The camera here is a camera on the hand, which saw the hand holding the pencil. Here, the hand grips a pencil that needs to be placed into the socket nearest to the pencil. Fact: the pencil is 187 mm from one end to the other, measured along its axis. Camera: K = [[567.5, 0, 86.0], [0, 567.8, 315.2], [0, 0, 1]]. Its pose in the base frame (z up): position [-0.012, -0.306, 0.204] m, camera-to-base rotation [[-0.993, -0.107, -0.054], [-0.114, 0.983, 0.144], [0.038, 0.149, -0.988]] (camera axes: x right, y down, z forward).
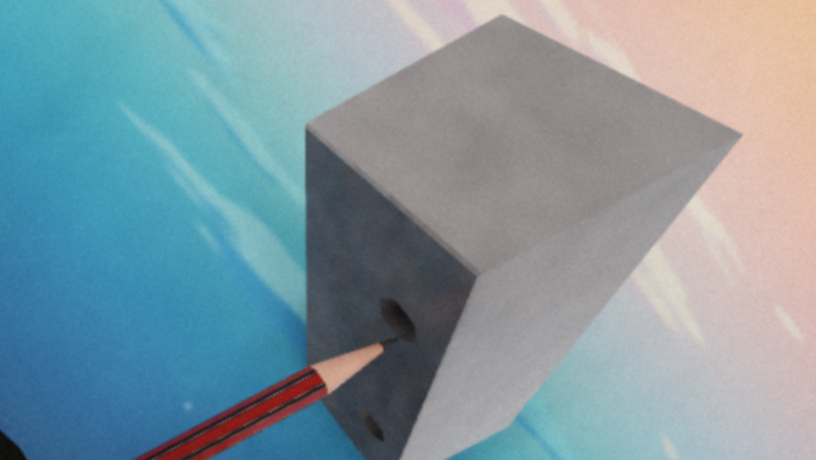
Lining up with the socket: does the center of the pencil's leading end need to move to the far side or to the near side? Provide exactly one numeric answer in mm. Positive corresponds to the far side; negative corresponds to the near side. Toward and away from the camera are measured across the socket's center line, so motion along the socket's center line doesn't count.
-2.4
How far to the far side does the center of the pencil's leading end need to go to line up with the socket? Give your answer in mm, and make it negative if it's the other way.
-2.4
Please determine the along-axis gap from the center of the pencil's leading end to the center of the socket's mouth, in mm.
1.1 mm
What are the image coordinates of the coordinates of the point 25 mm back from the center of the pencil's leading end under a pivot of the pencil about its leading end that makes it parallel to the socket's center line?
(292, 394)
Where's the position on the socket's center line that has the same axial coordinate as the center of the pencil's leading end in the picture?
(392, 322)
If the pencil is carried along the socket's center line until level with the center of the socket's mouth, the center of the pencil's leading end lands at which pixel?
(402, 335)
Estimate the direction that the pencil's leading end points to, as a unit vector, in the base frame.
[-0.82, -0.57, -0.01]
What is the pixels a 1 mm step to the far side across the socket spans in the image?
2.0
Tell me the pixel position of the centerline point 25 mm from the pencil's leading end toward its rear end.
(293, 393)
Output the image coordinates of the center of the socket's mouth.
(397, 320)
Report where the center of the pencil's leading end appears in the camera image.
(397, 337)
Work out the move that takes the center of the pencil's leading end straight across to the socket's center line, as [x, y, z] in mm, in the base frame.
[2.2, -3.2, 0.9]
